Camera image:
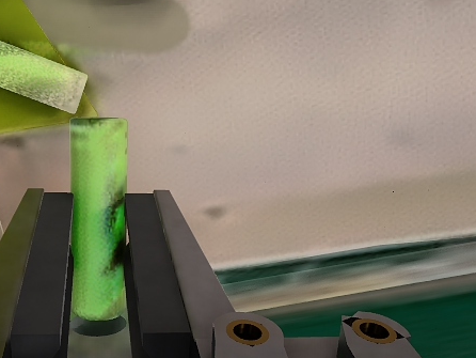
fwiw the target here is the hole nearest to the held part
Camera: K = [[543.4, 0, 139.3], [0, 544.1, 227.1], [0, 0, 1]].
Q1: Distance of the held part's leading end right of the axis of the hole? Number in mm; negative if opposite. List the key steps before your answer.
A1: Leading end at (98, 311), hole at (97, 323)
Gap along the axis ≈ 1.6 mm
Pushed straight in, it lands at (98, 316)
Its miss has a component of 0.8 px right
Scale that way ≈ 3.7 px/mm
Offset = 0.8 / 3.7 = 0.2 mm
Answer: 0.2
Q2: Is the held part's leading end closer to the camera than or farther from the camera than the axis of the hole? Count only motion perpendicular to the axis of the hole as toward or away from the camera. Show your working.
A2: Leading end at (98, 311), hole at (97, 323)
Gap along the axis ≈ 1.6 mm
Pushed straight in, it lands at (98, 316)
Its miss has a component of 6.5 px farther from the camera
Scale that way ≈ 1.59 px/mm
Offset = 6.5 / 1.59 = 4.1 mm
Answer: farther
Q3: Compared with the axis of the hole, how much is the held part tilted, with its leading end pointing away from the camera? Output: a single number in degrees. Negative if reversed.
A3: -3
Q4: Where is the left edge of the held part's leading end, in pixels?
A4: (71, 311)
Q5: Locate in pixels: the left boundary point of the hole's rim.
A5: (68, 324)
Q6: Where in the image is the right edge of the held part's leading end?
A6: (125, 311)
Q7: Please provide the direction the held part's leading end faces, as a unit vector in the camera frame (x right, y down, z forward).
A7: [-0.02, 0.98, 0.22]
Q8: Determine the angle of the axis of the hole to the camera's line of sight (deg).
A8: 64°
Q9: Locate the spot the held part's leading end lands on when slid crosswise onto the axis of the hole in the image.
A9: (97, 317)
